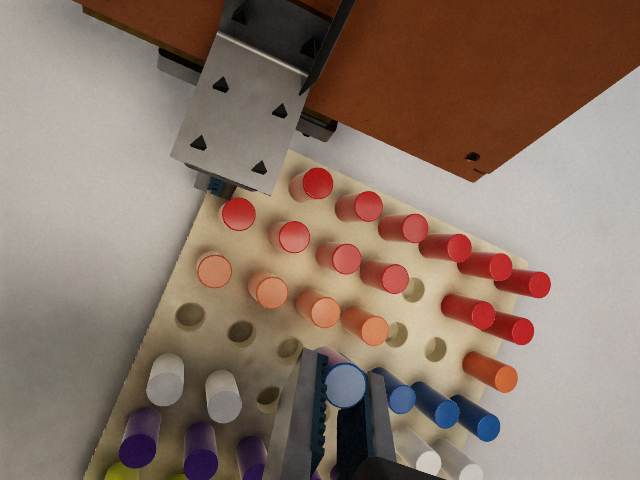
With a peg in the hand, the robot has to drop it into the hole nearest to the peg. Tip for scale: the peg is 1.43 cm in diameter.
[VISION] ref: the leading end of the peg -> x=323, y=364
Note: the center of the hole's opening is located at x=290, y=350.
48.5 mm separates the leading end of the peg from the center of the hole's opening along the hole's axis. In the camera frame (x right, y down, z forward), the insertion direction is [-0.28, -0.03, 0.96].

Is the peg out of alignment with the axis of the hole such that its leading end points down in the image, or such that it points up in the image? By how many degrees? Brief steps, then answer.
Leading end at x=323, y=364
30 mm back along its center line: x=338, y=379
If it were straight, that would be at x=348, y=389
The difference has a component of 11.1 px up in the image
At about 2.9 px/mm, that's 11.1 / 2.9 = 3.8 mm
Its back end leans asin(3.8 / 30) = 7° that way, so its leading end points down in the image
Answer: 7° down

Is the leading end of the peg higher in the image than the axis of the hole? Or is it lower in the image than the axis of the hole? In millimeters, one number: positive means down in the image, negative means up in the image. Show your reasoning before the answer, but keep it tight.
Leading end at x=323, y=364, hole at x=290, y=350
Gap along the axis ≈ 48.5 mm
Pushed straight in, it lands at x=296, y=336
Its miss has a component of 14.0 px up in the image
Scale that way ≈ 1.95 px/mm
Offset = 14.0 / 1.95 = 7.2 mm
Answer: -7.2

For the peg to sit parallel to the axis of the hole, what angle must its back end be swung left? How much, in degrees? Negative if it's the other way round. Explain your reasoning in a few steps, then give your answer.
Leading end at x=323, y=364
30 mm back along its center line: x=338, y=379
If it were straight, that would be at x=348, y=389
The difference has a component of 9.9 px left
At about 2.78 px/mm, that's 9.9 / 2.78 = 3.6 mm
Its back end leans asin(3.6 / 30) = 7° that way, so its leading end points right
Answer: -7
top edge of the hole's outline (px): x=290, y=337
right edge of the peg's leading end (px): x=341, y=363
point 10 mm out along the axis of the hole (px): x=294, y=356
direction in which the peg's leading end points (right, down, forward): [-0.16, 0.10, 0.98]
